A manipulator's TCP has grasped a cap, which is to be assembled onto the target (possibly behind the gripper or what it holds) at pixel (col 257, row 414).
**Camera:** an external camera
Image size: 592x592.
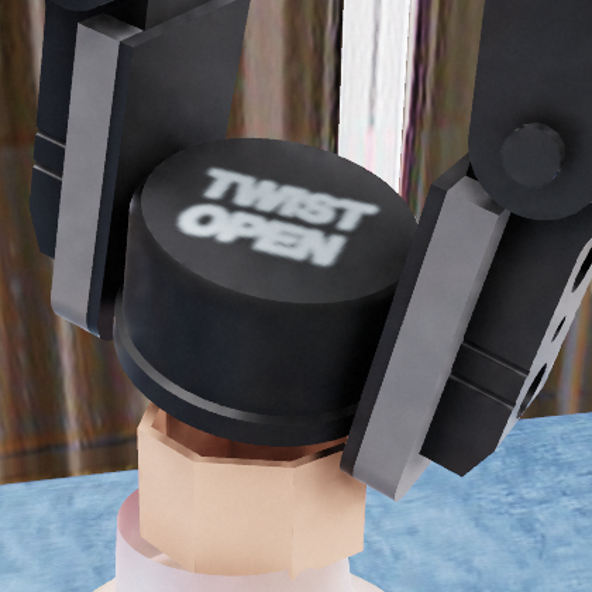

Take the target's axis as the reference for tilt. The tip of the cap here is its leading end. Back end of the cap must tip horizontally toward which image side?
Left

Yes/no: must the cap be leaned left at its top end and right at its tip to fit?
yes

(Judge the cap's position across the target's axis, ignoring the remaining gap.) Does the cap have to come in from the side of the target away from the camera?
Yes

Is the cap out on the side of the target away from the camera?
Yes

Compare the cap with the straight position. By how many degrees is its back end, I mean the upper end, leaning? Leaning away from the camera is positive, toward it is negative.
-19.1°

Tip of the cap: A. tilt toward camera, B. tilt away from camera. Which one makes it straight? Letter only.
A
